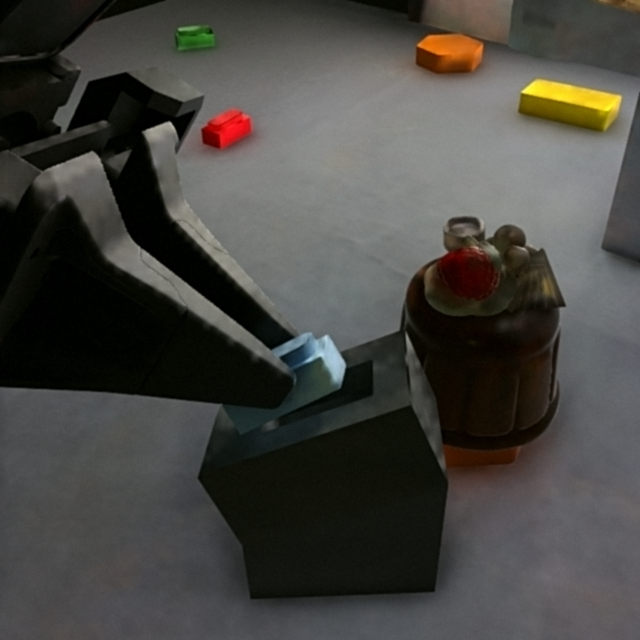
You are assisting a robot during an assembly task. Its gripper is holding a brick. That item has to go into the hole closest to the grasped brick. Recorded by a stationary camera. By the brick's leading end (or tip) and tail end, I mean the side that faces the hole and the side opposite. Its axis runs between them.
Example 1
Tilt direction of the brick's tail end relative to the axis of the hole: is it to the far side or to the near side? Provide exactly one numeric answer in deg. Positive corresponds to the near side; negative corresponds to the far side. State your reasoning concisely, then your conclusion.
Leading end at (294, 399)
10 mm back along its center line: (275, 369)
If it were straight, that would be at (278, 370)
The difference has a component of 3.0 px to the far side
At about 1.64 px/mm, that's 3.0 / 1.64 = 1.8 mm
Its tail end leans asin(1.8 / 10) = 10° that way, so its leading end points to the near side
=> -10

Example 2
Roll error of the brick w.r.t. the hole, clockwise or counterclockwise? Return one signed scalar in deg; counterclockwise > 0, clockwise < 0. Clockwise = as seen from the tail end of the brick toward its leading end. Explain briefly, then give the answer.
Across its leading end, its midline runs from (246, 421) to (343, 375)
Matched to the hole, that would run from (246, 421) to (343, 375)
So it's rolled about 0°
=> 0

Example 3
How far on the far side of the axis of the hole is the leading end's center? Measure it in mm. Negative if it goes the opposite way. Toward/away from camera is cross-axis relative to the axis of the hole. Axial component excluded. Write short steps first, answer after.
Leading end at (294, 399), hole at (317, 395)
Gap along the axis ≈ 4.9 mm
Pushed straight in, it lands at (301, 412)
Its miss has a component of 7.1 px to the near side
Scale that way ≈ 1.78 px/mm
Offset = 7.1 / 1.78 = 4.0 mm
=> -4.0

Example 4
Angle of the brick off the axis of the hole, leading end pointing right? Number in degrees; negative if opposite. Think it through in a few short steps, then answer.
Leading end at (294, 399)
10 mm back along its center line: (275, 369)
If it were straight, that would be at (278, 370)
The difference has a component of 2.0 px left
At about 3.71 px/mm, that's 2.0 / 3.71 = 0.5 mm
Its tail end leans asin(0.5 / 10) = 3° that way, so its leading end points right
=> 3
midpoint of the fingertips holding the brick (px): (292, 377)
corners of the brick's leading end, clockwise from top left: (252, 408), (346, 363), (340, 388), (239, 435)
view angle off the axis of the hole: 60°
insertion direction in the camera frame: [0.41, 0.81, 0.41]
